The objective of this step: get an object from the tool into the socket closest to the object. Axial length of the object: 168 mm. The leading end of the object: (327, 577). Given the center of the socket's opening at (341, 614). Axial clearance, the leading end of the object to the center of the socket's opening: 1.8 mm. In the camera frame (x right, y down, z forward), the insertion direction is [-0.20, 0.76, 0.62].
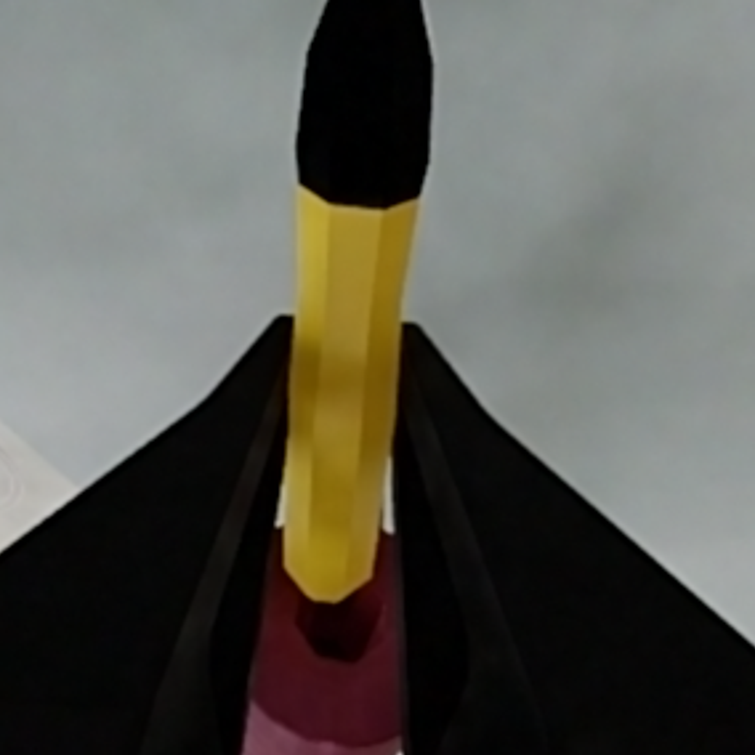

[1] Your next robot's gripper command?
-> Swing the object's back end 7.7° right, pivoting on its leading end. Move the object 5.5 mm right and 5.7 mm toward the camera. Then push it straight in.
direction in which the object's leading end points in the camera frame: [-0.06, 0.78, 0.62]
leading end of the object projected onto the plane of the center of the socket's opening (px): (326, 581)
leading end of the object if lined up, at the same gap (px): (342, 610)
